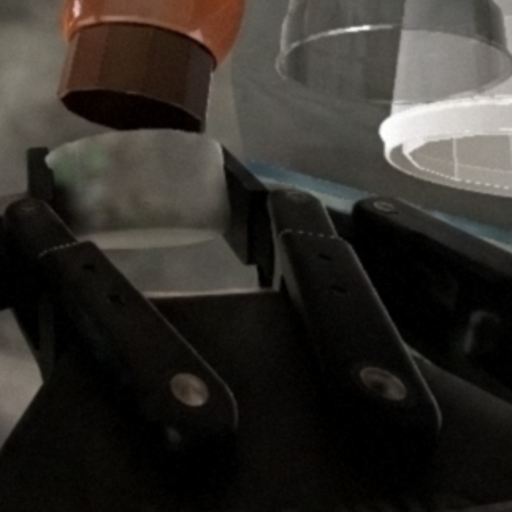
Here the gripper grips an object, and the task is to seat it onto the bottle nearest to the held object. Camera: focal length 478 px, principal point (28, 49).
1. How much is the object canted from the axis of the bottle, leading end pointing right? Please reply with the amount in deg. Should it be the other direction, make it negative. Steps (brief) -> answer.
Leading end at (130, 157)
20 mm back along its center line: (138, 224)
If it were straight, that would be at (118, 223)
The difference has a component of 19.7 px right
At about 3.49 px/mm, that's 19.7 / 3.49 = 5.6 mm
Its tail end leans asin(5.6 / 20) = 16° that way, so its leading end points left
Answer: -16

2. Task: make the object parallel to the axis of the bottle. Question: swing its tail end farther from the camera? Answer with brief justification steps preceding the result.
If it were straight, the object would be seen about 79° from end-on
It's seen about 74° from end-on
Its tail end leans 79 - 74 = 5° closer to the camera, so its leading end points farther from the camera
Answer: yes
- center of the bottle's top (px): (128, 115)
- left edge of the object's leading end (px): (44, 162)
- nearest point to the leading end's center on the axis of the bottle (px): (121, 154)
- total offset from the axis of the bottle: 3.7 mm
